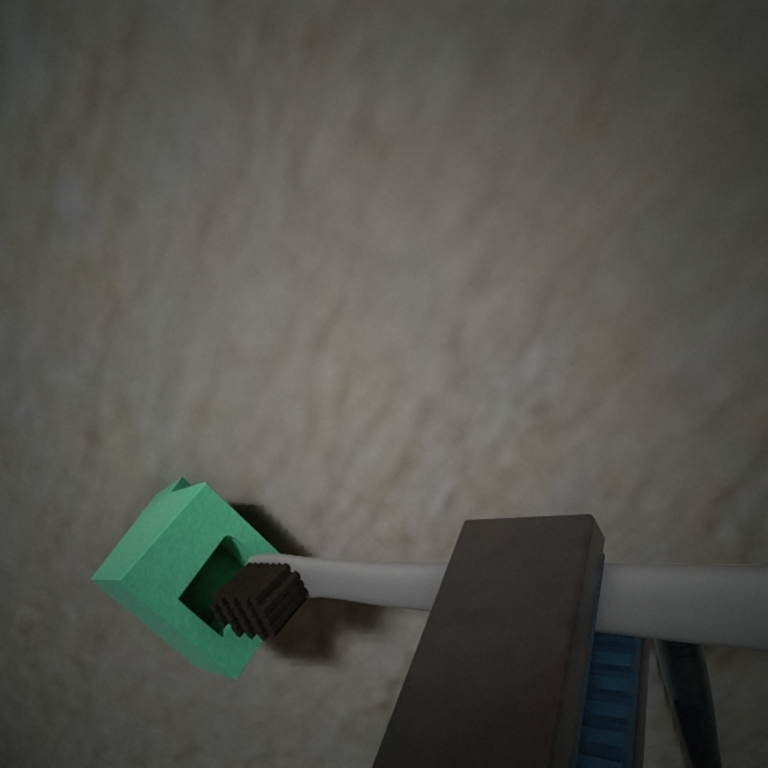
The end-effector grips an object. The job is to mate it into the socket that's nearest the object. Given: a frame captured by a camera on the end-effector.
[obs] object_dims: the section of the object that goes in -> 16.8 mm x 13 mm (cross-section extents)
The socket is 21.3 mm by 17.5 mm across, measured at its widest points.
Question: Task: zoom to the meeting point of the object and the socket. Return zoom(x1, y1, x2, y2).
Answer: zoom(150, 358, 560, 768)
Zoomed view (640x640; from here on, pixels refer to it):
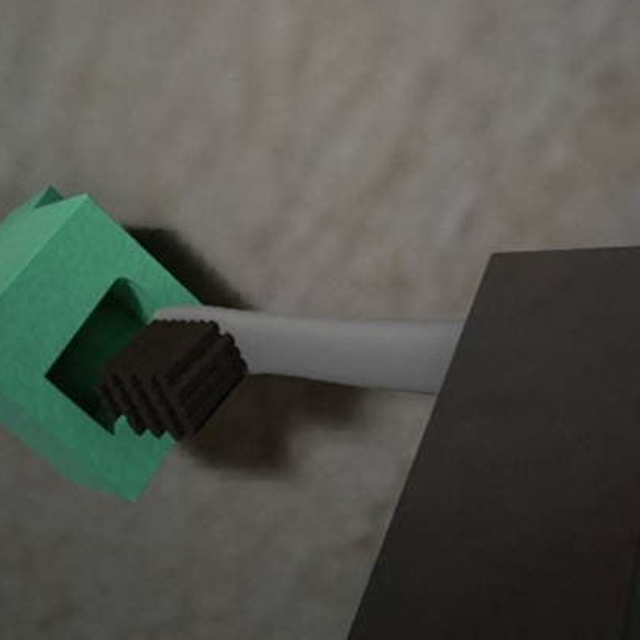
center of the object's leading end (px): (132, 366)
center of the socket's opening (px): (119, 352)
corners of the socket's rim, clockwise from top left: (123, 269), (191, 333), (115, 439), (39, 374)
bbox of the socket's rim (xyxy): [39, 269, 191, 439]
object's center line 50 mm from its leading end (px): (378, 382)
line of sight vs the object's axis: 38.2°
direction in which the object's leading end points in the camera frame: [-0.78, 0.17, 0.60]
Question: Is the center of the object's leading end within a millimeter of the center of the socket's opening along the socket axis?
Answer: no
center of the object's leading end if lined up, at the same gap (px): (146, 353)
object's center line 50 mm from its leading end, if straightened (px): (308, 375)
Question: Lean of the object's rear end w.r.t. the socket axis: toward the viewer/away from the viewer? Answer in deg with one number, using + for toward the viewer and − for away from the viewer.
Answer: -13.7
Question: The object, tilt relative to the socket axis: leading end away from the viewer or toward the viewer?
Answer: toward
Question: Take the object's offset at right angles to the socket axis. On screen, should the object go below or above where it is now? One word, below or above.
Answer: above
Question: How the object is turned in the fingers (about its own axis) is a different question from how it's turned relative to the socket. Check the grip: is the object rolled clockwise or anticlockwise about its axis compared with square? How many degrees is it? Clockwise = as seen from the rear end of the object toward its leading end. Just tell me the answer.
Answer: clockwise, 15.5°
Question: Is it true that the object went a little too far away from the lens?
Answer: No
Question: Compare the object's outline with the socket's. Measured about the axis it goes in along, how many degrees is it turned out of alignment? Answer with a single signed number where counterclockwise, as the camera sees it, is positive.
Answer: -13.9 degrees
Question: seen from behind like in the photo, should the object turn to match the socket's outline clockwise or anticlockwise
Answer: anticlockwise
